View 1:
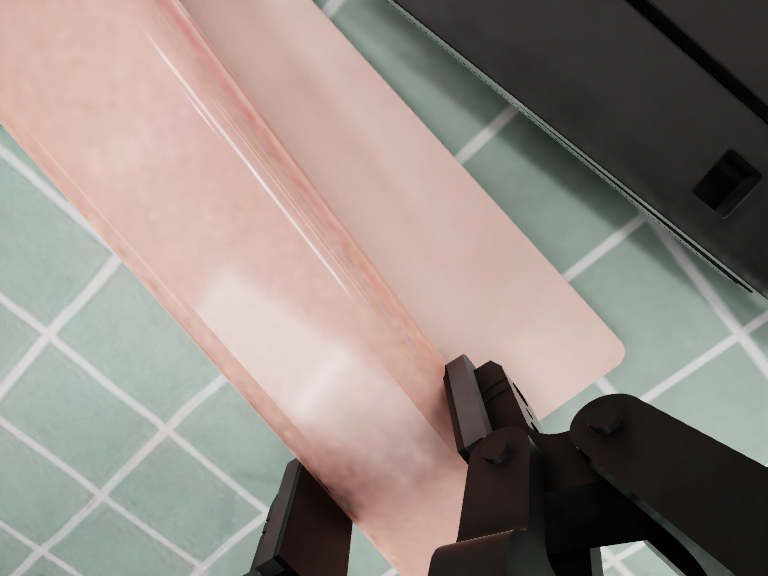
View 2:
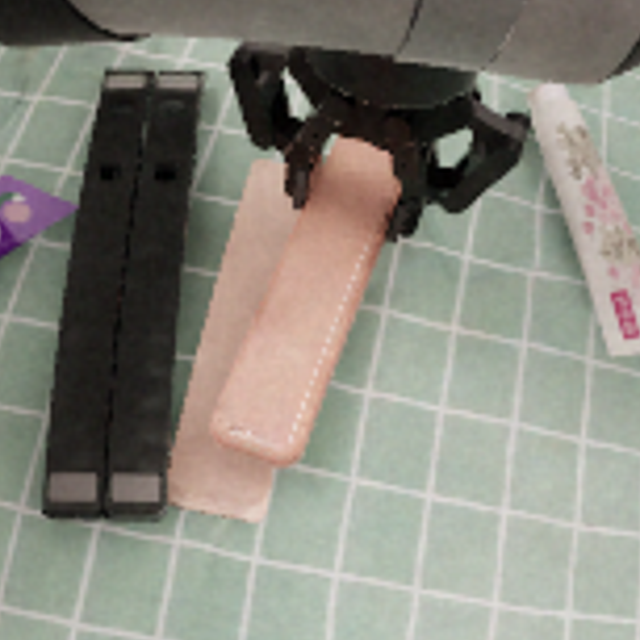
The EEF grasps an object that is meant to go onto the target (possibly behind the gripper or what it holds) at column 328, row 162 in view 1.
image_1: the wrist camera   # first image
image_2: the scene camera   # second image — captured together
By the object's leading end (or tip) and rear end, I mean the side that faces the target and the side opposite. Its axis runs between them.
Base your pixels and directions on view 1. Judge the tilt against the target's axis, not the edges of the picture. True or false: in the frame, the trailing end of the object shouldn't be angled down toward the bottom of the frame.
False

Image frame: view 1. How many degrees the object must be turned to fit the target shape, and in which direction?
9° counterclockwise

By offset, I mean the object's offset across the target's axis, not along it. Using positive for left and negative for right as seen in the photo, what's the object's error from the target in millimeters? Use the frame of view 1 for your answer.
+7.4 mm

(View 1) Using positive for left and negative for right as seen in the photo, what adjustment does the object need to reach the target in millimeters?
-7.4 mm

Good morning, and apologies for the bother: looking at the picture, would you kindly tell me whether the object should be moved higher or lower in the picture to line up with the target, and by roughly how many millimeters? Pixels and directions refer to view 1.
Higher, by 33.2 mm

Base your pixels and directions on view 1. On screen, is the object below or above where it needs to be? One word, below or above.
below
